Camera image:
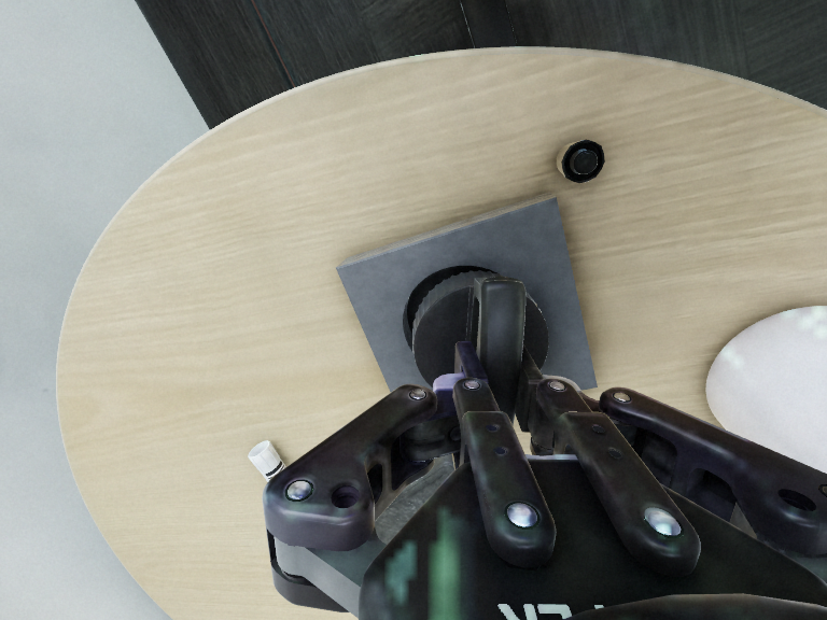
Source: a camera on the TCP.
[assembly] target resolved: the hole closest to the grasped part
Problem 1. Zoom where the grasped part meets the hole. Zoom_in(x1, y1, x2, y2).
zoom_in(350, 180, 640, 470)
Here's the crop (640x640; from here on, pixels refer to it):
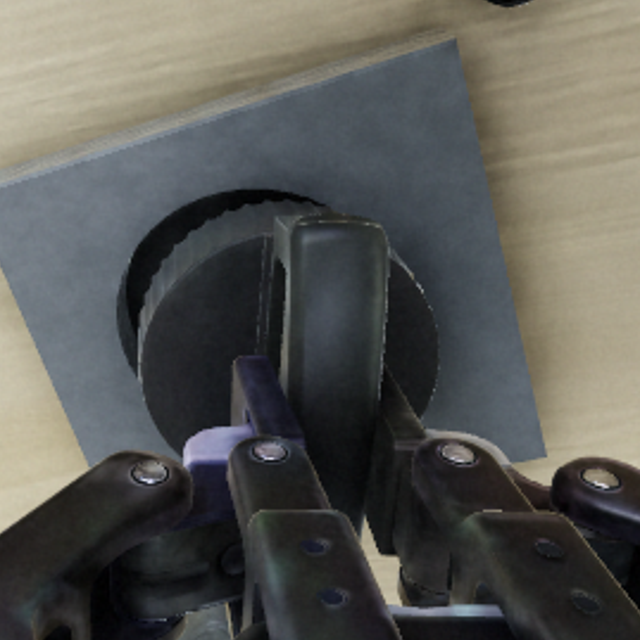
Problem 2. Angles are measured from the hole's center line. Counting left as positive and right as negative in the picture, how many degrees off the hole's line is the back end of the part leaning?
-9°
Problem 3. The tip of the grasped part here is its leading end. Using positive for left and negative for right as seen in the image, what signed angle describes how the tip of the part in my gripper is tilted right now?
9°
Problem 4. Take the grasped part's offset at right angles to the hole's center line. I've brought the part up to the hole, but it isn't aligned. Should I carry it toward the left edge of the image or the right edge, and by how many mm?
The left edge, 5.5 mm
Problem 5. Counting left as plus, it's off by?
-5.5 mm
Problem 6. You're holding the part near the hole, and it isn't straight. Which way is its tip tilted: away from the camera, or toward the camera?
away
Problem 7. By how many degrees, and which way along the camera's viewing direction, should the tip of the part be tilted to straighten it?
2° toward the camera
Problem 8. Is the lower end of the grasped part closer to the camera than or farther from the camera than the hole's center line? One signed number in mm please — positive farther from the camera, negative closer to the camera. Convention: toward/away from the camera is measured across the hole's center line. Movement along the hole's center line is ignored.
-1.6
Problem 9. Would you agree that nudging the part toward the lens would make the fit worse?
Yes
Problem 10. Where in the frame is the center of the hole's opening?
(254, 323)
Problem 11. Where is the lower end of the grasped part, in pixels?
(276, 331)
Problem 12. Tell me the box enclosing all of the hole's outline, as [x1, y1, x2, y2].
[117, 189, 400, 442]
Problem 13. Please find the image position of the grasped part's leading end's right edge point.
(414, 333)
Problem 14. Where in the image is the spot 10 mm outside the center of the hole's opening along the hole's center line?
(252, 341)
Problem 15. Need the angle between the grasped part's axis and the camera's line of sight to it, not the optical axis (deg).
26
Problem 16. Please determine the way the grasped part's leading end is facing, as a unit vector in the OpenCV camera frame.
[0.01, -0.38, 0.93]
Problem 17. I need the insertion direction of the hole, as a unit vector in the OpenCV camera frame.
[0.16, -0.40, 0.90]
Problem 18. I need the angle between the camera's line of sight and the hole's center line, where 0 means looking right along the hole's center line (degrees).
26
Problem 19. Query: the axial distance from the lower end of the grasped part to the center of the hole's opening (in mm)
6.4
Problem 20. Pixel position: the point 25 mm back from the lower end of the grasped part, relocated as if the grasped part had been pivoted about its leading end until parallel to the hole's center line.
(273, 381)
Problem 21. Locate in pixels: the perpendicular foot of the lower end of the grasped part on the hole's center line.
(253, 335)
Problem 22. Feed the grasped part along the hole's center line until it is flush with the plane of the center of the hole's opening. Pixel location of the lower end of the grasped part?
(276, 319)
